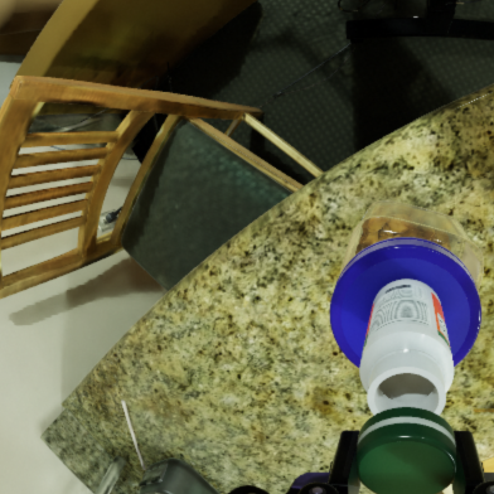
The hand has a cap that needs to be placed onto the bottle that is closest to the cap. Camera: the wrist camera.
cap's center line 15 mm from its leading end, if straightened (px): x=406, y=472
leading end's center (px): x=406, y=443
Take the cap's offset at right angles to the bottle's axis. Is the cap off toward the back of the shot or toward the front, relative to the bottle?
Toward the front
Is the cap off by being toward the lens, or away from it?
Toward the lens, 5 mm.
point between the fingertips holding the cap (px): x=406, y=449
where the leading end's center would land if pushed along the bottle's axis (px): x=407, y=391
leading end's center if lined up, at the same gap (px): x=406, y=452
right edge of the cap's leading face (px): x=455, y=443
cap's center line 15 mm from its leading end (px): x=406, y=472
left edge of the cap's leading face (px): x=358, y=442
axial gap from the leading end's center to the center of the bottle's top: 35 mm
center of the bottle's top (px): x=406, y=399
